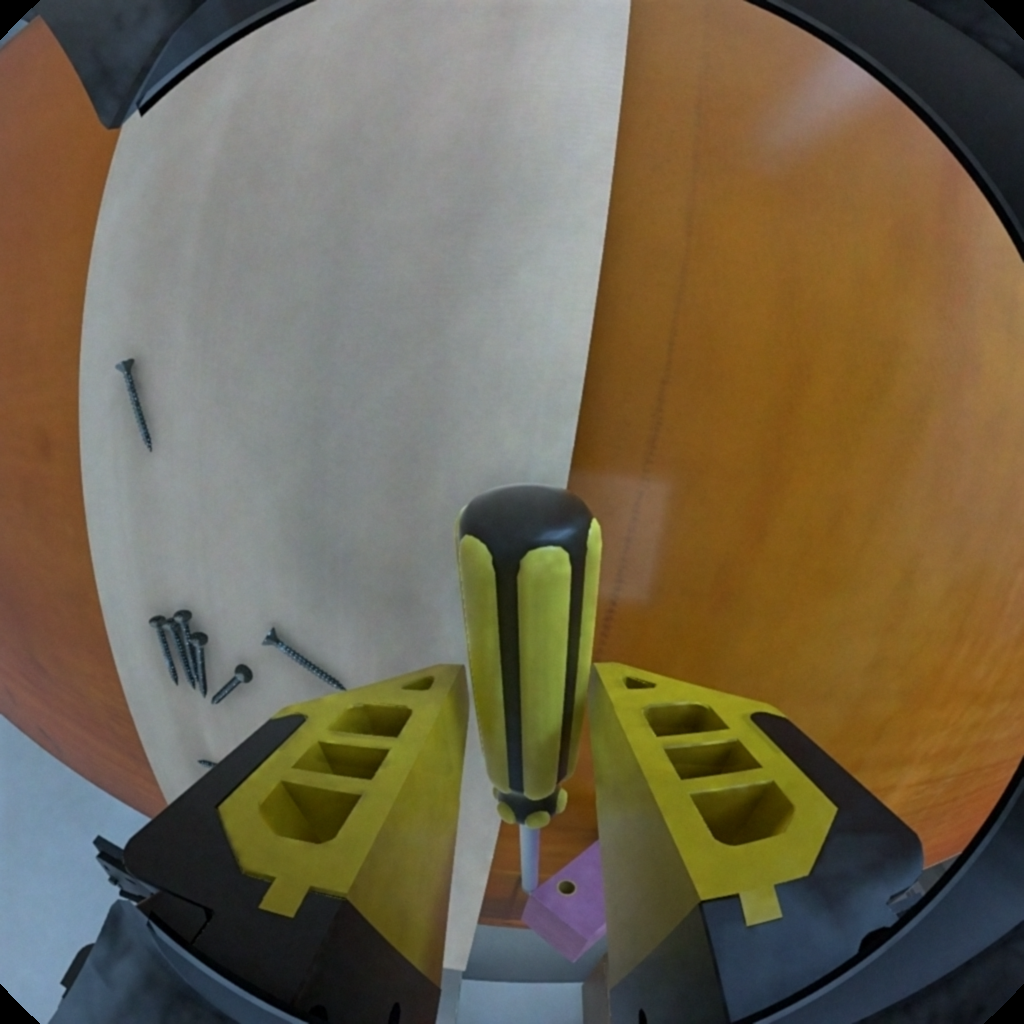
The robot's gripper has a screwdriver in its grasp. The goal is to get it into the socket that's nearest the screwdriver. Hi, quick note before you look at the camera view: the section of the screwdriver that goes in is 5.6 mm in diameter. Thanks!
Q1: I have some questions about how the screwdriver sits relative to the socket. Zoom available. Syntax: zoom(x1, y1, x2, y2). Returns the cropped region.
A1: zoom(460, 810, 610, 960)
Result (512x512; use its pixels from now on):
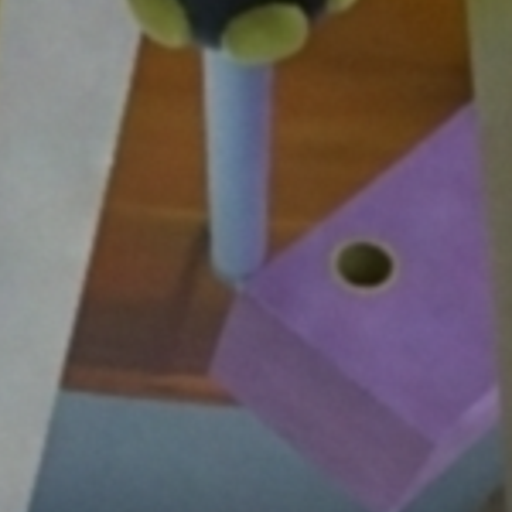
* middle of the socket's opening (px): (364, 265)
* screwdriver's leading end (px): (238, 286)
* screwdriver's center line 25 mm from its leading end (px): (238, 217)
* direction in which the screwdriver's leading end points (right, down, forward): [0.03, 0.89, 0.45]
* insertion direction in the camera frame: [-0.12, 0.96, 0.27]
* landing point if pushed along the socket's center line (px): (232, 303)

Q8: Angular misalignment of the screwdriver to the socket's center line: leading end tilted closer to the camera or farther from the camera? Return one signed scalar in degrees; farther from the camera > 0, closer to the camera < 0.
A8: 13.2

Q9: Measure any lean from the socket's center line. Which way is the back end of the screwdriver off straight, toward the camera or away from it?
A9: Toward the camera, by 13.2°.

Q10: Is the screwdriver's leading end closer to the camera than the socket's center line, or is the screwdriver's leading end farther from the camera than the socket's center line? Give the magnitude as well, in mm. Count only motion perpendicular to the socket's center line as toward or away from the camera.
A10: 11.1 mm closer

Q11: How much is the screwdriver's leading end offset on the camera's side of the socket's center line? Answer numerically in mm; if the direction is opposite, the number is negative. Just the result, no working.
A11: 11.1

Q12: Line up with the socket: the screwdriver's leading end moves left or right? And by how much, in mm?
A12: 12.9 mm right

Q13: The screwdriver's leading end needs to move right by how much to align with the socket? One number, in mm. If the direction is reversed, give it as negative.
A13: 12.9
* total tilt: 13.9°
